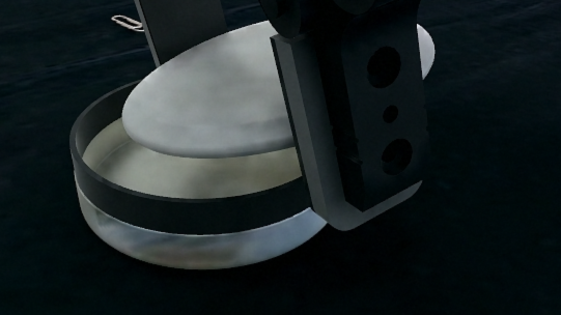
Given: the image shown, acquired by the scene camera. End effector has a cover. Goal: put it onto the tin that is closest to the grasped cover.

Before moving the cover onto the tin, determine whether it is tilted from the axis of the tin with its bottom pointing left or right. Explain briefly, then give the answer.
Bottom at (273, 77)
10 mm back along its center line: (263, 38)
If it were straight, that would be at (274, 37)
The difference has a component of 10.2 px left
At about 4.36 px/mm, that's 10.2 / 4.36 = 2.3 mm
Its tail end leans asin(2.3 / 10) = 13° that way, so its bottom points right
Answer: right

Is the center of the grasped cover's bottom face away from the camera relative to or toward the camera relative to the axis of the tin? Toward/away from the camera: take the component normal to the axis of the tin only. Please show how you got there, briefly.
Bottom at (273, 77), tin at (208, 122)
Gap along the axis ≈ 18.1 mm
Pushed straight on, it lands at (272, 143)
Its miss has a component of 21.8 px toward the camera
Scale that way ≈ 1.88 px/mm
Offset = 21.8 / 1.88 = 11.6 mm
Answer: toward

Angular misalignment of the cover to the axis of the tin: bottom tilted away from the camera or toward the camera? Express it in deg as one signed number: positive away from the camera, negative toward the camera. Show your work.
Bottom at (273, 77)
10 mm back along its center line: (263, 38)
If it were straight, that would be at (274, 37)
The difference has a component of 0.7 px away from the camera
At about 1.56 px/mm, that's 0.7 / 1.56 = 0.4 mm
Its tail end leans asin(0.4 / 10) = 2° that way, so its bottom points toward the camera
Answer: -2
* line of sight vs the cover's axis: 68°
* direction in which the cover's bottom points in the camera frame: [0.24, 0.85, 0.46]
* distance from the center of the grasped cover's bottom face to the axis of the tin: 20.3 mm
